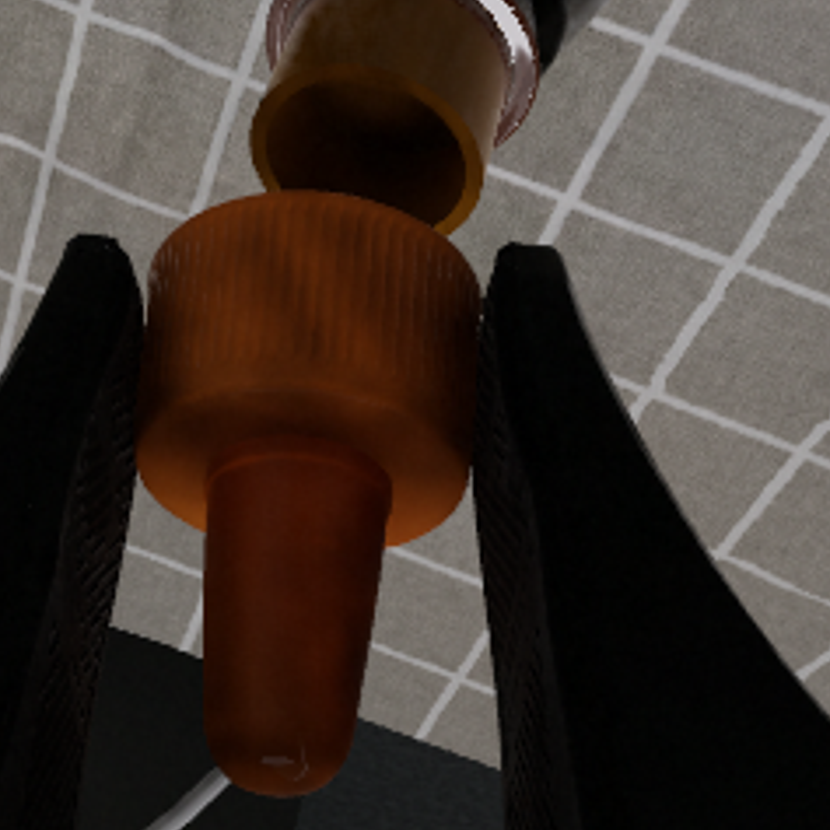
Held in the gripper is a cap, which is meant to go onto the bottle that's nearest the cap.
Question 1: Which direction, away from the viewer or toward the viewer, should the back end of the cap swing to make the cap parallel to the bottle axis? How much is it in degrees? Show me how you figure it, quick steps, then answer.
If it were straight, the cap would be seen about 47° from end-on
It's seen about 54° from end-on
Its back end leans 54 - 47 = 7° away from the viewer, so its leading end points toward the viewer
Final answer: toward, 7 degrees
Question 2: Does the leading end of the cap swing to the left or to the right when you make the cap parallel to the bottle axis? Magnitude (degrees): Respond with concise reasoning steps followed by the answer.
Leading end at (314, 294)
30 mm back along its center line: (288, 589)
If it were straight, that would be at (224, 549)
The difference has a component of 74.4 px to the right
At about 12.28 px/mm, that's 74.4 / 12.28 = 6.1 mm
Its back end leans asin(6.1 / 30) = 12° that way, so its leading end points to the left
Final answer: right, 12 degrees
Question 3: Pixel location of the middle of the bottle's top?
(363, 161)
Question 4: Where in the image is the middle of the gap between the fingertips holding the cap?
(308, 313)
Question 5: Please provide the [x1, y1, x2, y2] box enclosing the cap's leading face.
[148, 187, 481, 387]
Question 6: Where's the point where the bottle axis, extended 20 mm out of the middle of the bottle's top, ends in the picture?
(317, 293)
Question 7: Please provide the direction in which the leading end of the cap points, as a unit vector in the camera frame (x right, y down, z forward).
[0.08, -0.72, 0.69]
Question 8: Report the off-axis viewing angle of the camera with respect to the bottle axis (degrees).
42 degrees
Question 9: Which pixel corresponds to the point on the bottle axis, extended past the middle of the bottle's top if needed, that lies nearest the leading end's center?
(317, 293)
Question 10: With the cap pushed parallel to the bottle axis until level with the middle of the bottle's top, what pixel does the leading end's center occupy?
(361, 162)
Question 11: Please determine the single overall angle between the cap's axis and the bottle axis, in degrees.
13 degrees
